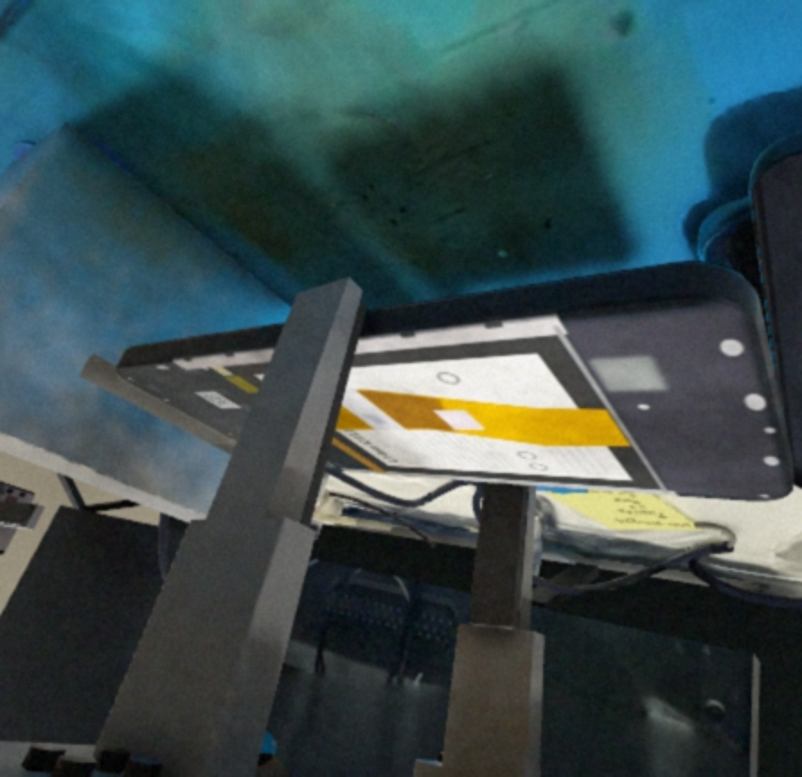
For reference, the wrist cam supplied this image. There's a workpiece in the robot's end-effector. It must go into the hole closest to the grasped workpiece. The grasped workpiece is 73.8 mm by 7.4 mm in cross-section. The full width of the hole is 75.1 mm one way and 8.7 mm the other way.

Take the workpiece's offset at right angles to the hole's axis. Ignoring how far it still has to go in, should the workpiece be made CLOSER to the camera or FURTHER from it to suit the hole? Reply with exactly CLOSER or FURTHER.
FURTHER
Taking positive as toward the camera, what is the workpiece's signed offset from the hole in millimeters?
+5 mm
